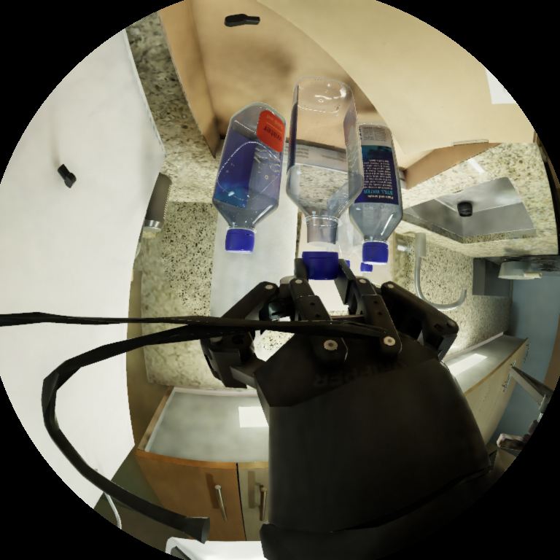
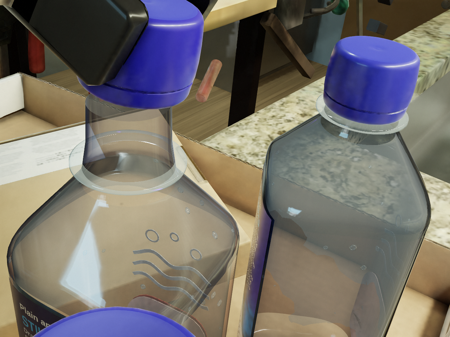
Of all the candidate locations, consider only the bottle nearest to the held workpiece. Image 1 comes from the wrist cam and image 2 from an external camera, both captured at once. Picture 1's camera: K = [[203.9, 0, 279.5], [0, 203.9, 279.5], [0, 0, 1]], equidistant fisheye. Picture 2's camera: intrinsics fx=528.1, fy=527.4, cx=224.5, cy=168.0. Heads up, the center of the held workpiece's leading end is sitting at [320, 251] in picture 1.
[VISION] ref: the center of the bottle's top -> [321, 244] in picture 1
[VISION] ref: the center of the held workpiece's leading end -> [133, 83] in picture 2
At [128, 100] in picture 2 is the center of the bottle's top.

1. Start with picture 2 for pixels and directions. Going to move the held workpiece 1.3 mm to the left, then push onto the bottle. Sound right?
Not yet. Swing the held workpiece's tail end 8° to the left, pivoting on its leading end. Then make that move, and guide it straight on.
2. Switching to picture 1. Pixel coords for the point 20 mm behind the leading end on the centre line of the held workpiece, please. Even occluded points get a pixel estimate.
[319, 276]
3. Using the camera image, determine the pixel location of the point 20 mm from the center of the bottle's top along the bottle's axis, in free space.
[319, 269]
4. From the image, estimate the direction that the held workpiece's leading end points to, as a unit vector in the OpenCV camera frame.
[0.00, -0.99, -0.13]
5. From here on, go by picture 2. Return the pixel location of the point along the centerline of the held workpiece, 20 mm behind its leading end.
[145, 8]
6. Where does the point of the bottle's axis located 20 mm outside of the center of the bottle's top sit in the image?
[128, 27]
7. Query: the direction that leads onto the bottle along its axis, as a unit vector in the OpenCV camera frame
[-0.09, 0.83, 0.54]
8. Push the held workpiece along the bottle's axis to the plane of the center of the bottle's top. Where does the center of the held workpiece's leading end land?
[133, 102]
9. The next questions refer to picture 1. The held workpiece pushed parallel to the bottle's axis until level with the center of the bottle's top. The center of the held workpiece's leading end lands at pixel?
[320, 244]
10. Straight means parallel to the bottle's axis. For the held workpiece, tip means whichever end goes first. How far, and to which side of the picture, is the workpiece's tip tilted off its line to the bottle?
3° to the left
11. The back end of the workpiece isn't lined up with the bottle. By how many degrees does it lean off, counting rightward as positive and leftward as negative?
+3°
